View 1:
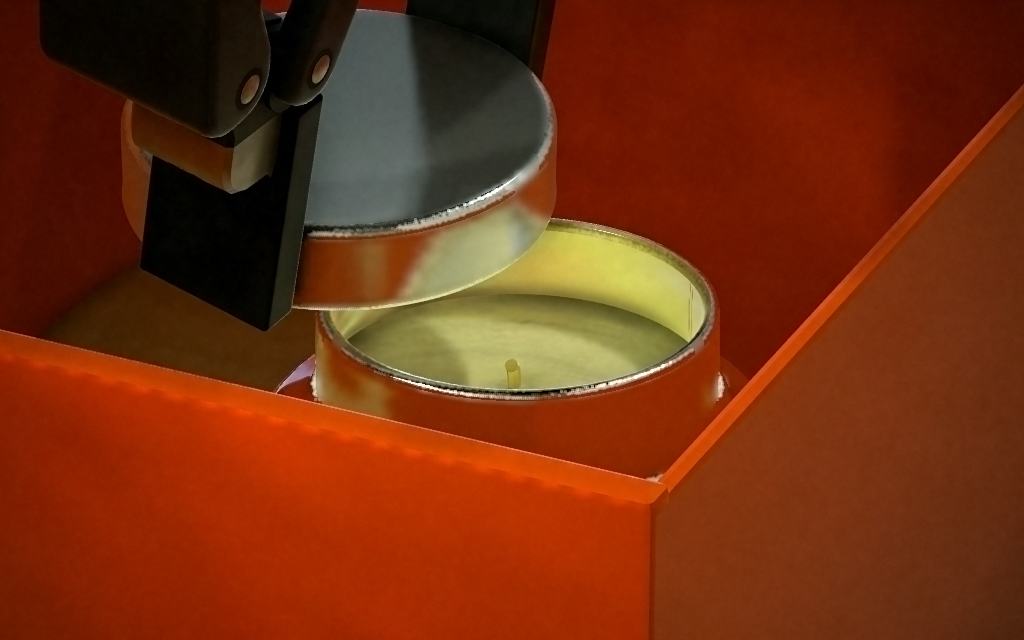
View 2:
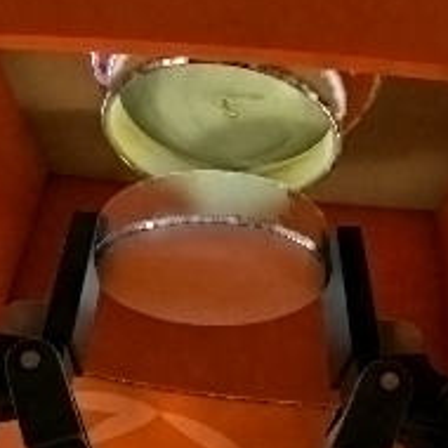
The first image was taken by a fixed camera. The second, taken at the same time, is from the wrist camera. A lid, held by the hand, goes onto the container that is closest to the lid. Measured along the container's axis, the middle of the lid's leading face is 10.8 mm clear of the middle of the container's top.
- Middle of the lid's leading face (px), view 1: [339, 191]
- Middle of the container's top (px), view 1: [517, 300]
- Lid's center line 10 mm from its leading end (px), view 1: [339, 133]
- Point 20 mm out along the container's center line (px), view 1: [518, 174]
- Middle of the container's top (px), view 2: [219, 145]
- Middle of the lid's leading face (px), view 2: [212, 239]
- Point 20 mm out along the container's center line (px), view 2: [207, 217]
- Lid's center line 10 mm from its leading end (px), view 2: [211, 271]
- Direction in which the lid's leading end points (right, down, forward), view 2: [0.05, -0.73, 0.68]
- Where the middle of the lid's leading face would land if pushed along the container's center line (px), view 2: [217, 205]
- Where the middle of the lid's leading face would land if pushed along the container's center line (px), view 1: [340, 257]

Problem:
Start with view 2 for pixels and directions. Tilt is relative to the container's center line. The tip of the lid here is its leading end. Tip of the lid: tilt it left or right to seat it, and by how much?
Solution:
Right by 6°

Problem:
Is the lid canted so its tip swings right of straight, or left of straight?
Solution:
Left

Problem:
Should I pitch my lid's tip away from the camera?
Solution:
No.

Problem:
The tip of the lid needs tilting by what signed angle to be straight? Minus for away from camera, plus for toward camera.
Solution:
+5°

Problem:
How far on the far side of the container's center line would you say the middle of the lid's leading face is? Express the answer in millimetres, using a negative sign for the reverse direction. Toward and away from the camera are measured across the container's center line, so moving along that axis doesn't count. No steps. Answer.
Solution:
+30

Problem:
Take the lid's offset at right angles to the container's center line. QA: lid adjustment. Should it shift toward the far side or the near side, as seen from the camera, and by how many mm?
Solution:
Near side, 30 mm

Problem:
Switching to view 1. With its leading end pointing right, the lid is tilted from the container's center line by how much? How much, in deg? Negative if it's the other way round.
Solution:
-1
